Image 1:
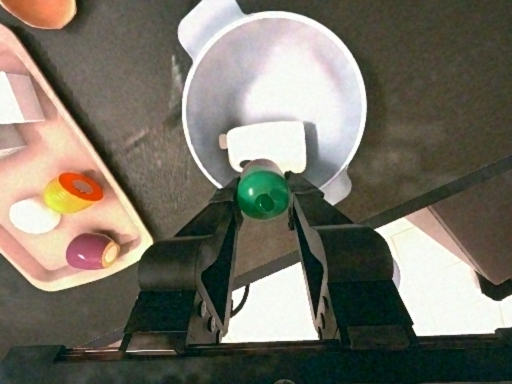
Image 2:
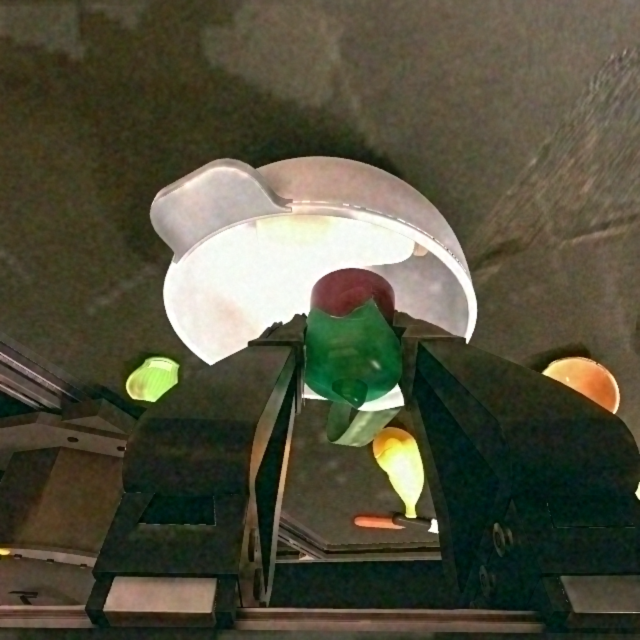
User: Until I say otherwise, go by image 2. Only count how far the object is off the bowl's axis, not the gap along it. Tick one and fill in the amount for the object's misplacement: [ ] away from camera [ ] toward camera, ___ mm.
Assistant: Toward camera, 34.1 mm
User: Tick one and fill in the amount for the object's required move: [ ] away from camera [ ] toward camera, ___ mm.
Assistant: Away from camera, 34.1 mm
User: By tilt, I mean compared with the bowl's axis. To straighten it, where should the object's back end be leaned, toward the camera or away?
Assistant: It should be leaned away from the camera.
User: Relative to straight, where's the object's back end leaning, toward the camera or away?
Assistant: It's leaning toward the camera.
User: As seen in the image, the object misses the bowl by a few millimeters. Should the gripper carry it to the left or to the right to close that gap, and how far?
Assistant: To the left, 11.6 mm
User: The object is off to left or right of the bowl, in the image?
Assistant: Right
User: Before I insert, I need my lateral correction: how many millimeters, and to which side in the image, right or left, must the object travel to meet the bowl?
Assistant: 11.6 mm, left
